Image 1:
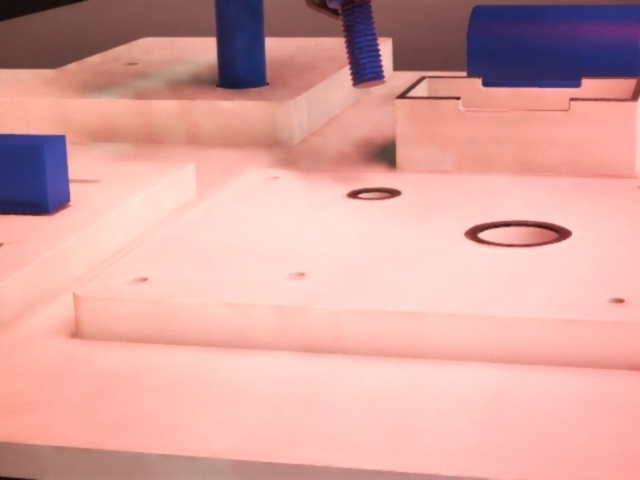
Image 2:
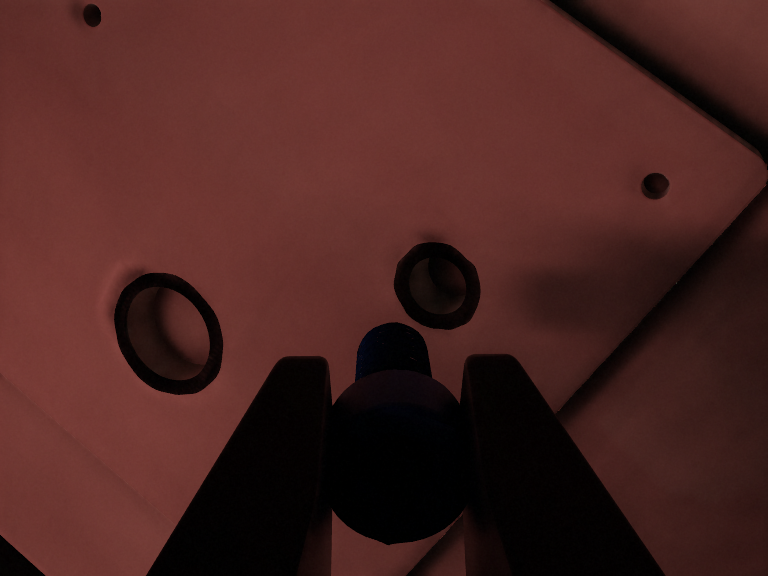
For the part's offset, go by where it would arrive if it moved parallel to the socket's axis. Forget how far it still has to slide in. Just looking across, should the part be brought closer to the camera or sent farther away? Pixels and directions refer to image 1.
closer

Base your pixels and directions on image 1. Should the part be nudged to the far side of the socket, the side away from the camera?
No

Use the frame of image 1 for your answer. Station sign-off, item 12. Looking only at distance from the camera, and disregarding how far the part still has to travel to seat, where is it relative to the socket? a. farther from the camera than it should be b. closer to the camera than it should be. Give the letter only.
a

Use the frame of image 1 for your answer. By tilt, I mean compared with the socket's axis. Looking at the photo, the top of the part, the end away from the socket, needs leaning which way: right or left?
right

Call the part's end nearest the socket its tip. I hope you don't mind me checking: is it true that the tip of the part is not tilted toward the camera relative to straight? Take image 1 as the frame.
No

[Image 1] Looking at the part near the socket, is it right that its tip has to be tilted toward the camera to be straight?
No

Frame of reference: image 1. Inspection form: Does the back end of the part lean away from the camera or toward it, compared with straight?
The back end leans 19° away from the camera.
